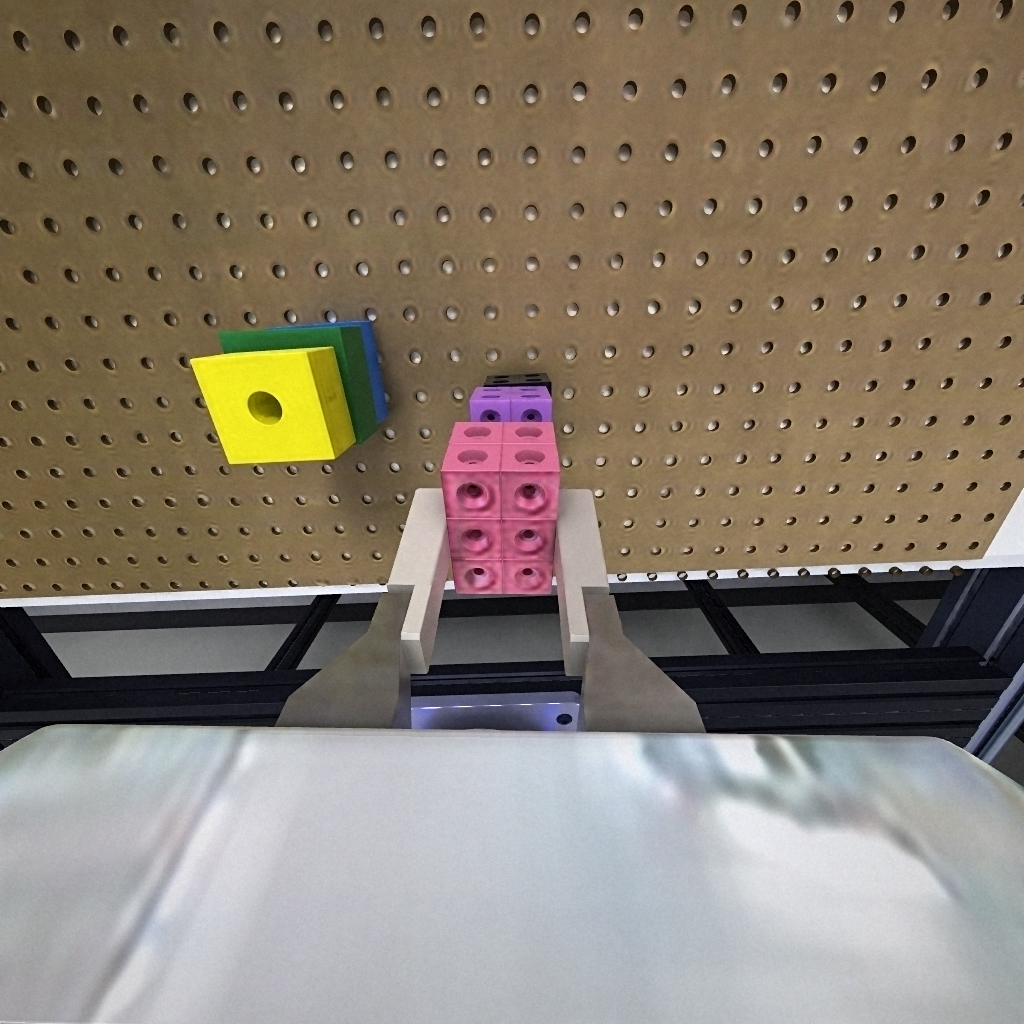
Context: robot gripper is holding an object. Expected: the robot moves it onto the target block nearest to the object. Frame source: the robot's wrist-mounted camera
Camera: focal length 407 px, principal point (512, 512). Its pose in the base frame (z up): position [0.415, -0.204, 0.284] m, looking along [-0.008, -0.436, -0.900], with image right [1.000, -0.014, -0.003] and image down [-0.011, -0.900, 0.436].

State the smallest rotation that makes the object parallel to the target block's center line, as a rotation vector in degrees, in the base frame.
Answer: [-10, 1, 0]
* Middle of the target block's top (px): (511, 457)
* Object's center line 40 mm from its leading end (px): (501, 539)
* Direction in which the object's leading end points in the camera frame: [0.02, -0.59, 0.81]
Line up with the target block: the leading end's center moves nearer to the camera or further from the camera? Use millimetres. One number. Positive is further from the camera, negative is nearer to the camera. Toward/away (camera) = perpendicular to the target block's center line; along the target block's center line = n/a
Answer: -2
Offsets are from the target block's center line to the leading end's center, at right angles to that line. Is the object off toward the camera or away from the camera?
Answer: away from the camera
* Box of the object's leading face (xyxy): [455, 421, 552, 534]
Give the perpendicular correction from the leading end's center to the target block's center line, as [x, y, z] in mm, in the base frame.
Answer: [2.8, 2.3, 0.0]
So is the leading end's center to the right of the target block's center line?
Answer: No
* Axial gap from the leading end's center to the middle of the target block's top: 31 mm
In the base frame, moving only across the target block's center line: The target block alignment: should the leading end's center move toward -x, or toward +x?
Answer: +x
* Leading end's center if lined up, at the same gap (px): (510, 478)
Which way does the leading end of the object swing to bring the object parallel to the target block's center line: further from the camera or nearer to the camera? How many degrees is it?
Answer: Further, 10°
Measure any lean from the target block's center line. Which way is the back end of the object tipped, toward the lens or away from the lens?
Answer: Away from the lens
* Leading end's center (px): (505, 483)
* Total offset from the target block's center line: 4 mm
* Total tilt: 10°
